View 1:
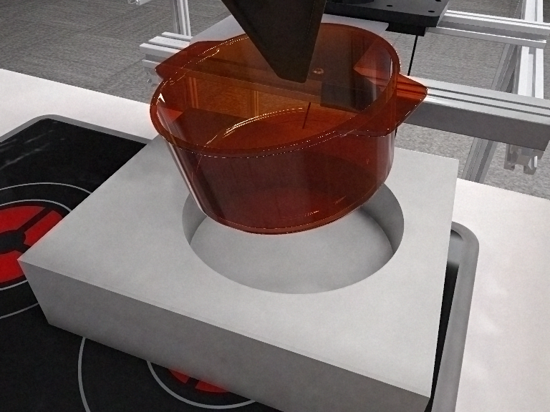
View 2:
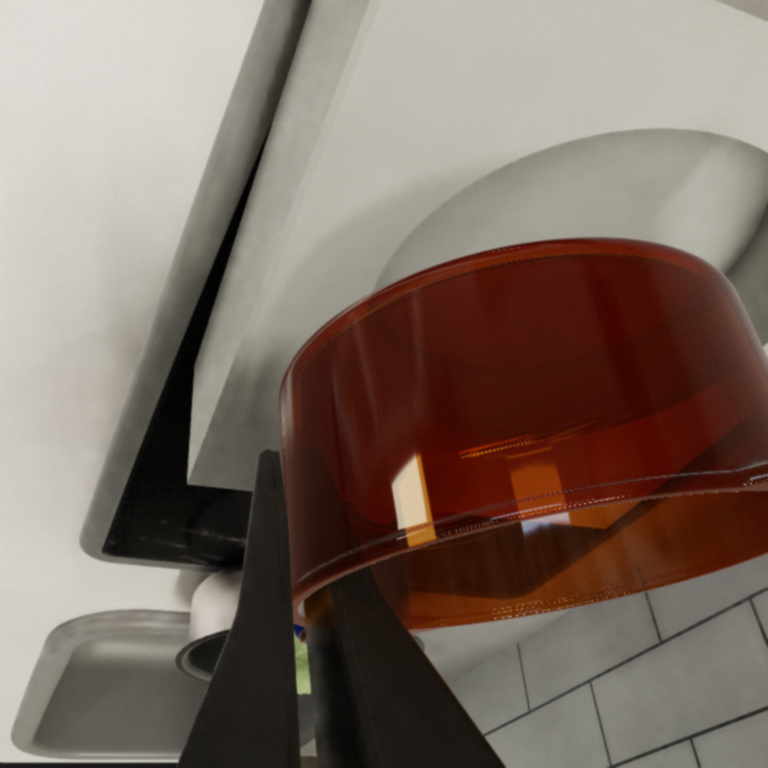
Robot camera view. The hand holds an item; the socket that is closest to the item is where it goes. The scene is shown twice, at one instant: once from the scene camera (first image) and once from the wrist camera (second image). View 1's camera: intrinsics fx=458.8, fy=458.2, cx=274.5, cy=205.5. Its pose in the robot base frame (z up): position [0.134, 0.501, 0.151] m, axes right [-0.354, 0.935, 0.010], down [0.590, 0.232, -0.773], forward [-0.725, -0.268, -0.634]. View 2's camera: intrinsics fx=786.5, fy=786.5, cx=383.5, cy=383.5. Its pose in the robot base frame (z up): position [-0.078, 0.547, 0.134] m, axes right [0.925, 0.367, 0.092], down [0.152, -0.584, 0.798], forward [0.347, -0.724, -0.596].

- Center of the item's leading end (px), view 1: (289, 164)
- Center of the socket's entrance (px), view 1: (292, 208)
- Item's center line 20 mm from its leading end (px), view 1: (280, 121)
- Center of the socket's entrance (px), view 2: (585, 318)
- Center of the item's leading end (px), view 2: (500, 363)
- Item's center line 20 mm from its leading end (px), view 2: (526, 467)
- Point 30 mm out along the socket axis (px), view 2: (629, 455)
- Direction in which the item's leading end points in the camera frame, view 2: [-0.15, -0.89, 0.42]
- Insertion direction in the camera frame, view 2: [-0.09, -0.80, 0.60]
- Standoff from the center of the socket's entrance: 8 mm
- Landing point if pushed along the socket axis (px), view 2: (492, 328)
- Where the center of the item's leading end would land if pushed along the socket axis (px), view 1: (288, 181)

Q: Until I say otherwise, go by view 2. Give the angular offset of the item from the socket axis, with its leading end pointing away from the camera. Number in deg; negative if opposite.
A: -12

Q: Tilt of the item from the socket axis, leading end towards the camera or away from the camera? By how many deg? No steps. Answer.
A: 12° towards

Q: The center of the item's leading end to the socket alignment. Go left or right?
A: Right

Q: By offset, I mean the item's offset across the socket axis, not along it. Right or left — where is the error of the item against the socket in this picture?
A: Left
